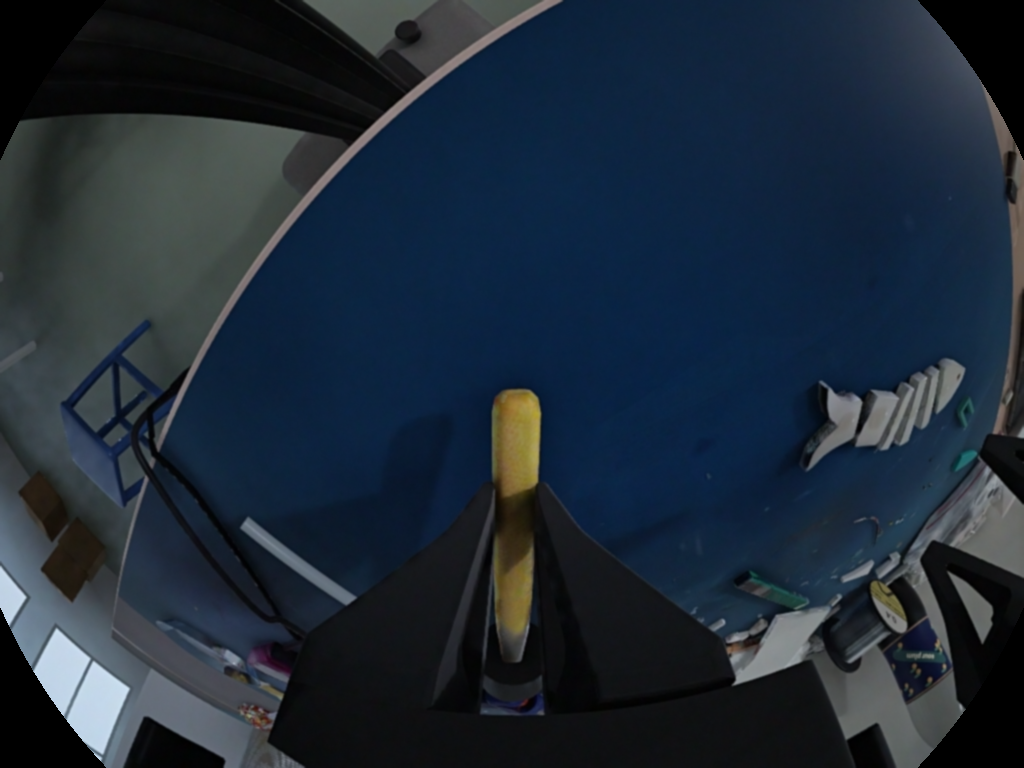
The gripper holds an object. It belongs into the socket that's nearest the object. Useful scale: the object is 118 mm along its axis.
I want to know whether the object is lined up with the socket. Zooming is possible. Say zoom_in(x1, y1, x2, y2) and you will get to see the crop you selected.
zoom_in(470, 600, 580, 710)
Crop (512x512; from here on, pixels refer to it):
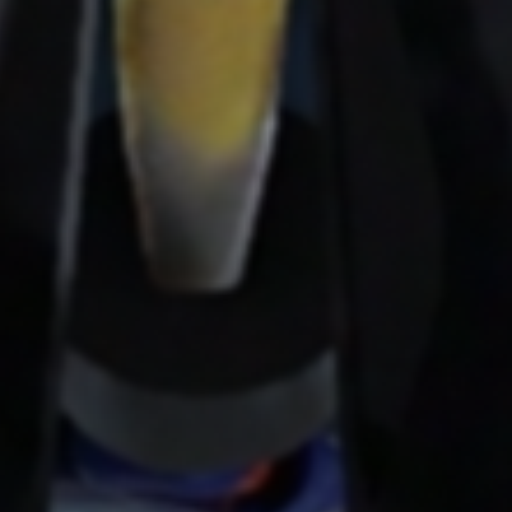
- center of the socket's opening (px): [202, 236]
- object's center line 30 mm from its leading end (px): [198, 78]
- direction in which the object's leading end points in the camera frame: [-0.01, 0.96, 0.27]
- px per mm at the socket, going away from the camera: 9.3
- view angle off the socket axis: 22°
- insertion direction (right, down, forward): [0.00, 0.88, 0.47]
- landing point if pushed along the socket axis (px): [195, 280]
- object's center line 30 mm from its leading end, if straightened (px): [196, 145]

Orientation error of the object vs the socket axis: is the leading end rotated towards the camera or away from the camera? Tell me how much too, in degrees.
towards, 13°

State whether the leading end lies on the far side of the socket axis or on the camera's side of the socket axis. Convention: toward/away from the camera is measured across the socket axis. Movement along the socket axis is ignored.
camera's side

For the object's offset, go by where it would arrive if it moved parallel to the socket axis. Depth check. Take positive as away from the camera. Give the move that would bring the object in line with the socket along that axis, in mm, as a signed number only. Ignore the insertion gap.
+4.6
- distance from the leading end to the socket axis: 4.7 mm
